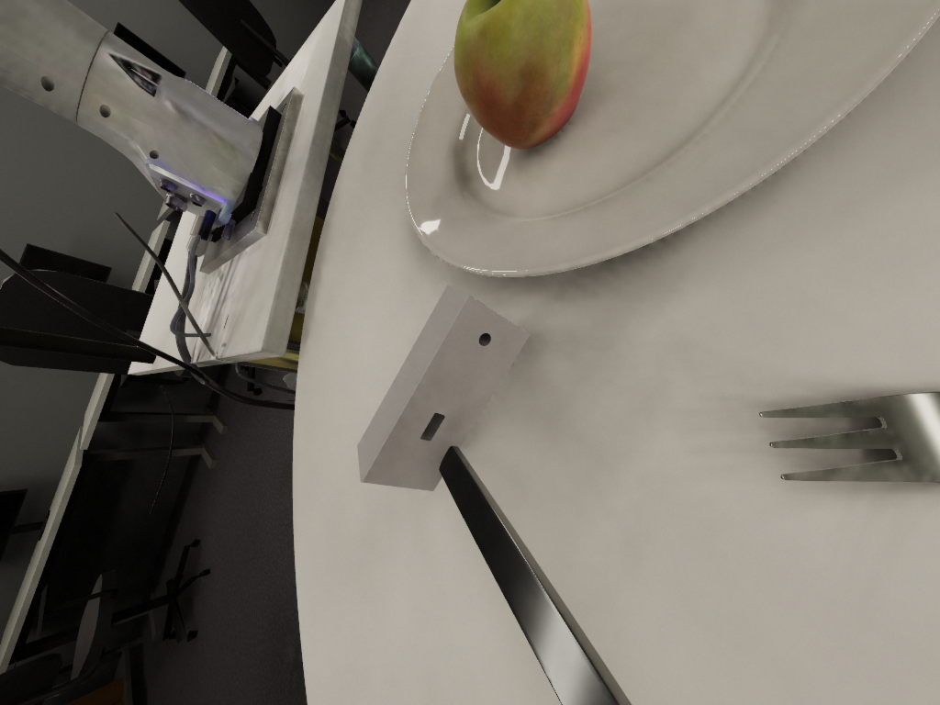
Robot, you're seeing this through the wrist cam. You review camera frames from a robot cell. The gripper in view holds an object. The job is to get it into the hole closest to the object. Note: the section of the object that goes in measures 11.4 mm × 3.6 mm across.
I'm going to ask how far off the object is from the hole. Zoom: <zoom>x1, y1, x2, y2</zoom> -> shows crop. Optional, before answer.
<zoom>350, 350, 550, 550</zoom>
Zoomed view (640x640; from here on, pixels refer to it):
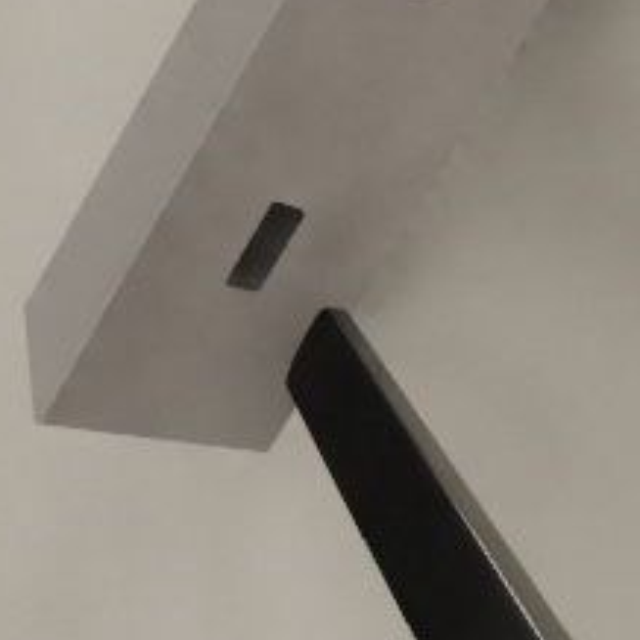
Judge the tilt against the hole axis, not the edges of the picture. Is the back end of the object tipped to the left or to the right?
right
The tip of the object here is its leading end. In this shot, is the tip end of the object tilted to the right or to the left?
It's tilted to the left.
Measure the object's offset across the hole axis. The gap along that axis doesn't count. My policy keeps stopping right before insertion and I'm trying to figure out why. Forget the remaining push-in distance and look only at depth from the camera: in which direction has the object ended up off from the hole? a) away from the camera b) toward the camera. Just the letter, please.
a
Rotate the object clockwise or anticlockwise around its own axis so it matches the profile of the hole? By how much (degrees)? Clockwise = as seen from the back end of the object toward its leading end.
clockwise, 2.9°
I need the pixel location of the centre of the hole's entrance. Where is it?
(265, 247)
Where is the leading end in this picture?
(313, 343)
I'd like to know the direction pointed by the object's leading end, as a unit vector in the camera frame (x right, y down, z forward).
[-0.47, -0.34, 0.82]
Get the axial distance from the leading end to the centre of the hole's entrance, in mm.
15.8 mm
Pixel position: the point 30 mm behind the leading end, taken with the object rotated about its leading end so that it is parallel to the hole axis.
(429, 576)
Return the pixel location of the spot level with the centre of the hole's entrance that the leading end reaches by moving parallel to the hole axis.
(272, 261)
